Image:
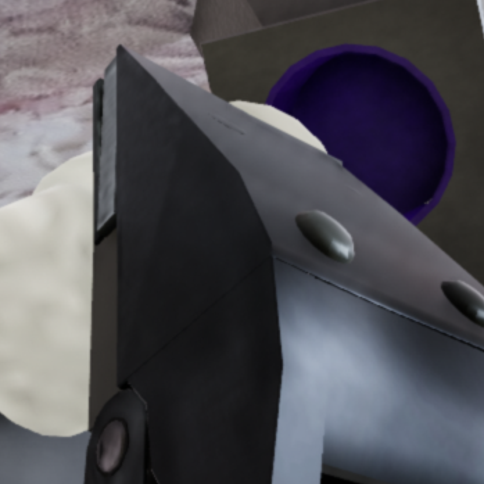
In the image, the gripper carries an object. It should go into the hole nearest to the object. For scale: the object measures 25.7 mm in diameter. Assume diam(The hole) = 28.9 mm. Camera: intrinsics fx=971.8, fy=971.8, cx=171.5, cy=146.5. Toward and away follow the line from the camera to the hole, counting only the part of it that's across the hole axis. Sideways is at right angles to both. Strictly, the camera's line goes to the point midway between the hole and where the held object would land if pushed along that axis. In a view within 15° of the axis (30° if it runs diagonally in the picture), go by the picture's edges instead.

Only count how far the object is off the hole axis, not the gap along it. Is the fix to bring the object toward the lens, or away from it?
Toward the lens, 3.6 mm.
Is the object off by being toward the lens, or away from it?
Away from the lens, 3.6 mm.
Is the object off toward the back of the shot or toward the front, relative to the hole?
Toward the back
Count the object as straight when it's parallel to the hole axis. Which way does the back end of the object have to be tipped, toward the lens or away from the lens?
Toward the lens
